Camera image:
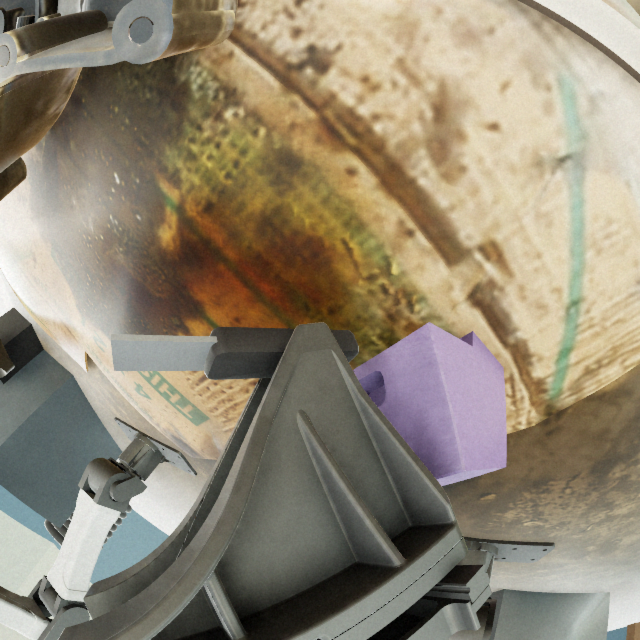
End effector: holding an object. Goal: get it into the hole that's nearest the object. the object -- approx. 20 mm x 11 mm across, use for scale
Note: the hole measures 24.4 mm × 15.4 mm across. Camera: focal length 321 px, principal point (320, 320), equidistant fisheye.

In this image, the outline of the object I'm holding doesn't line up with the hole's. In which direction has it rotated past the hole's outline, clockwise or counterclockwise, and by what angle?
Counterclockwise, 4°.
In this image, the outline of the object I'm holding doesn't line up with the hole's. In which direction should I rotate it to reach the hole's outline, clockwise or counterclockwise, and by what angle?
Clockwise, 4°.
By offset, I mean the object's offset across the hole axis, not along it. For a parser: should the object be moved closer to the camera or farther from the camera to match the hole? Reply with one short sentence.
It should be moved closer to the camera.
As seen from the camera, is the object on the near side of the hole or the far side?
far
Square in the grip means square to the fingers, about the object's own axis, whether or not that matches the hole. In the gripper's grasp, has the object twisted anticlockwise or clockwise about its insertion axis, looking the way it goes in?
Anticlockwise
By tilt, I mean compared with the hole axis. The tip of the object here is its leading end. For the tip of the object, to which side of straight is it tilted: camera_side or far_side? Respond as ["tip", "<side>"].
["tip", "far_side"]
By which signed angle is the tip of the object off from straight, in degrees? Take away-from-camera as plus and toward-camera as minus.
+2°
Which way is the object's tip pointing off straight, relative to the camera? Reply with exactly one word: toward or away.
away
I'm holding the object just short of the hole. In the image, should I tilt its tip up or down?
Down
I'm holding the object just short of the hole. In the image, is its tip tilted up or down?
Up
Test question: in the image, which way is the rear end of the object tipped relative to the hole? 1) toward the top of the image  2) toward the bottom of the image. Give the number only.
2
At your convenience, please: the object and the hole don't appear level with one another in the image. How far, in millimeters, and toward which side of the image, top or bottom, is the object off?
Toward the top, 15.0 mm
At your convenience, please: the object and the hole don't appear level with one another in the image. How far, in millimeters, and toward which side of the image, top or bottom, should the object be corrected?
Toward the bottom, 15.0 mm
